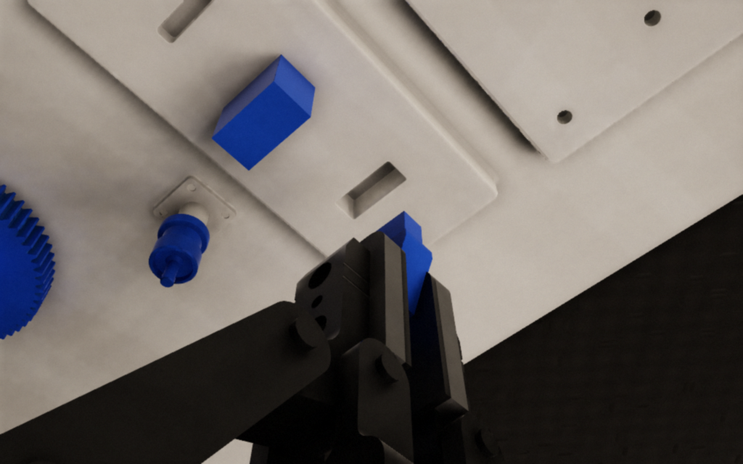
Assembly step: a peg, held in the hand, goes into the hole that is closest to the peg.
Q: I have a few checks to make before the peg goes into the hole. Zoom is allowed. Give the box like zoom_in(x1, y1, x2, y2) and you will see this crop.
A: zoom_in(270, 100, 460, 290)
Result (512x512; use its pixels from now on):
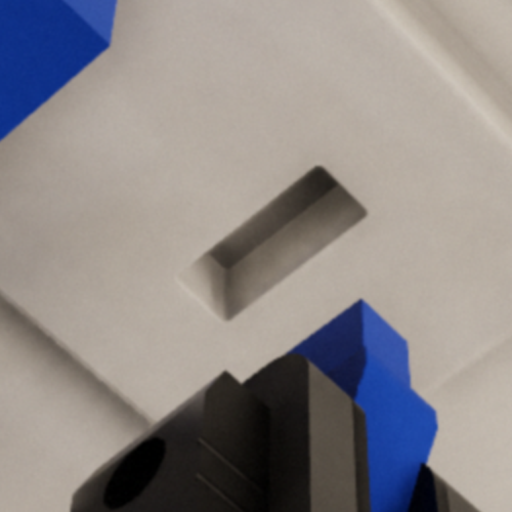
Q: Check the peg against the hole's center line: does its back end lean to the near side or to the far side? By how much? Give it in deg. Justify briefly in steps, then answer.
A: Leading end at (306, 377)
10 mm back along its center line: (306, 447)
If it were straight, that would be at (307, 445)
The difference has a component of 1.6 px to the far side
At about 9.41 px/mm, that's 1.6 / 9.41 = 0.2 mm
Its back end leans asin(0.2 / 10) = 1° that way, so its leading end points to the near side
Answer: far side, 1°
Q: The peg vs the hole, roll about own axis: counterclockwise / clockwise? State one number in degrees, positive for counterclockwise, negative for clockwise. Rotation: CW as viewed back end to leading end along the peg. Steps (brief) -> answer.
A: Across its leading end, its midline runs from (230, 431) to (385, 320)
Matched to the hole, that would run from (230, 431) to (384, 320)
So it's rolled about 0°
Answer: 0
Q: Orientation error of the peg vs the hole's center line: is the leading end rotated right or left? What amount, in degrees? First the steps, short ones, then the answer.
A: Leading end at (306, 377)
10 mm back along its center line: (306, 447)
If it were straight, that would be at (307, 445)
The difference has a component of 1.2 px left
At about 11.81 px/mm, that's 1.2 / 11.81 = 0.1 mm
Its back end leans asin(0.1 / 10) = 1° that way, so its leading end points right
Answer: right, 1°
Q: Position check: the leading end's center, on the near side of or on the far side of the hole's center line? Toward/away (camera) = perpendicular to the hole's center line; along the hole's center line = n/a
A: near side
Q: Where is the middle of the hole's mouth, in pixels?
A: (270, 246)
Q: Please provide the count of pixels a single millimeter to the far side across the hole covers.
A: 8.5
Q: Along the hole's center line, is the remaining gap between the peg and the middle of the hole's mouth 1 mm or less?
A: no
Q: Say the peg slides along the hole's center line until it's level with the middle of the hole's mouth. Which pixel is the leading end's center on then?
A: (302, 228)
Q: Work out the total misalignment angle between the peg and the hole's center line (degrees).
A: 1°
